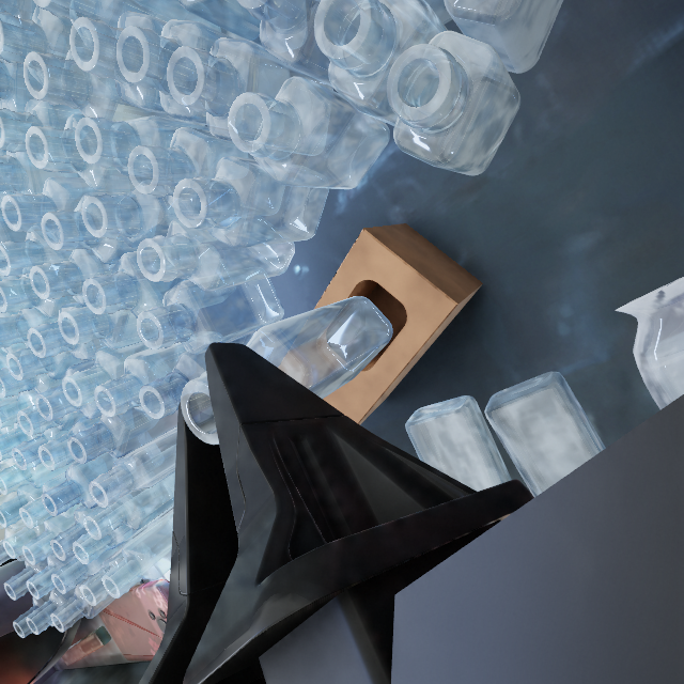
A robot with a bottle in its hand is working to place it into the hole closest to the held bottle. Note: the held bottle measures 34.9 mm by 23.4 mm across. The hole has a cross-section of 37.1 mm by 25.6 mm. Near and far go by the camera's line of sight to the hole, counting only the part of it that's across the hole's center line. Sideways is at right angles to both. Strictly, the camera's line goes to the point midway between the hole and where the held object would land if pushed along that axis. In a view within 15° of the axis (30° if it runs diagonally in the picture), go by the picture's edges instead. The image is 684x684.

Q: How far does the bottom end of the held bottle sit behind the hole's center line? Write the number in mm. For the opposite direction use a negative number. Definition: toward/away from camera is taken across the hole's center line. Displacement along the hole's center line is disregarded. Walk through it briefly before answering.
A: Leading end at [355, 337], hole at [364, 327]
Gap along the axis ≈ 2.7 mm
Pushed straight in, it lands at [358, 335]
Its miss has a component of 9.2 px away from the viewer
Scale that way ≈ 2.1 px/mm
Offset = 9.2 / 2.1 = 4.4 mm
=> 4.4
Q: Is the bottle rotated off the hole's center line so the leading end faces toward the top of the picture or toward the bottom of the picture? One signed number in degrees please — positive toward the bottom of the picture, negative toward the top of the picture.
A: 2
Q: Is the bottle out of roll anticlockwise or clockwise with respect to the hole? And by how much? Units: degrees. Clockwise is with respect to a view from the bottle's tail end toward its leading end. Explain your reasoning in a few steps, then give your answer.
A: Across its leading end, its midline runs from [338, 317] to [374, 357]
Matched to the hole, that would run from [336, 319] to [375, 355]
So it's rolled about 6° clockwise
=> 6 degrees clockwise
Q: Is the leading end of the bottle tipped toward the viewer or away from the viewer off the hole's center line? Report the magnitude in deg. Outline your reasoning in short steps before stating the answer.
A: If it were straight, the bottle would be seen about 31° from end-on
It's seen about 32° from end-on
Its tail end leans 32 - 31 = 1° away from the viewer, so its leading end points toward the viewer
=> 1 degree toward
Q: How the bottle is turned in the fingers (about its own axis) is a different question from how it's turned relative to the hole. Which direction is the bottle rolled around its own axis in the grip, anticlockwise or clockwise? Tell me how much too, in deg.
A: 4 degrees clockwise
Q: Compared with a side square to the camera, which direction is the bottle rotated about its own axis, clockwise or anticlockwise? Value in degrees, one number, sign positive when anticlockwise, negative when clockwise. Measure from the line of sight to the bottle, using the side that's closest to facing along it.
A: 19
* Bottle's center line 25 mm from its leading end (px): [323, 353]
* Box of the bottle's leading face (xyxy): [321, 295, 394, 376]
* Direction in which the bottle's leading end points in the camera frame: [0.51, -0.25, 0.83]
